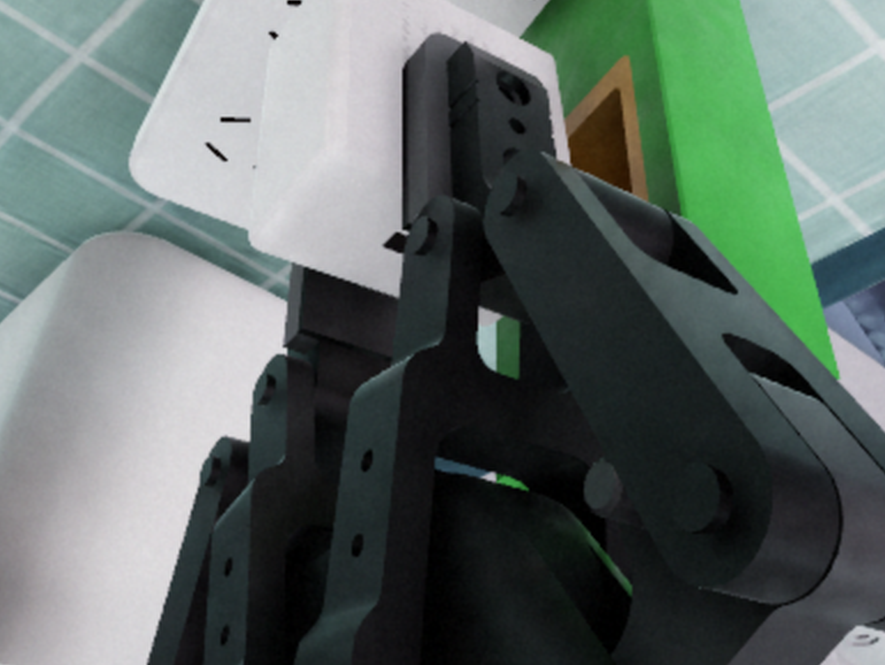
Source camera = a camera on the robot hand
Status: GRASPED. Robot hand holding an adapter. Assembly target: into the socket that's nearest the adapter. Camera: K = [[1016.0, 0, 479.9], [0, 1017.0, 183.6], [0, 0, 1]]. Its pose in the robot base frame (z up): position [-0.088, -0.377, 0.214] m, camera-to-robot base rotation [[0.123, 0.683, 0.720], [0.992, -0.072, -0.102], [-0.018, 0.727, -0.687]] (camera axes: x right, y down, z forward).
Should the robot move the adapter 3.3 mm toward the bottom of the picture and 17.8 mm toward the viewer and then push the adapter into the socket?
No. Swing the adapter's rear end 7° away from the viewer, pivoting on its leading end. Then make that move, and guide it straight in.
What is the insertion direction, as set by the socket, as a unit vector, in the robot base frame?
[0.62, 0.79, 0.00]
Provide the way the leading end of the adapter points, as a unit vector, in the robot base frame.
[0.67, 0.74, -0.09]
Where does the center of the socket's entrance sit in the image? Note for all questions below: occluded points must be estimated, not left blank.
(578, 231)
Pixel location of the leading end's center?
(525, 188)
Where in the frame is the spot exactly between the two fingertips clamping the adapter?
(413, 156)
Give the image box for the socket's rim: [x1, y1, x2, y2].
[529, 82, 645, 394]
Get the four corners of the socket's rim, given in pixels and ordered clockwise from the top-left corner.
(619, 82), (645, 302), (534, 394), (529, 179)
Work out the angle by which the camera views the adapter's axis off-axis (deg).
59
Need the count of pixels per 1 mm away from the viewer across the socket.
2.7
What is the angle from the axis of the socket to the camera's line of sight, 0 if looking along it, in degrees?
62
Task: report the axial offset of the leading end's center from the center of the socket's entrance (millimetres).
4.4
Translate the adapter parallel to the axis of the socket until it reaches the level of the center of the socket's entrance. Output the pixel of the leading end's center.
(545, 197)
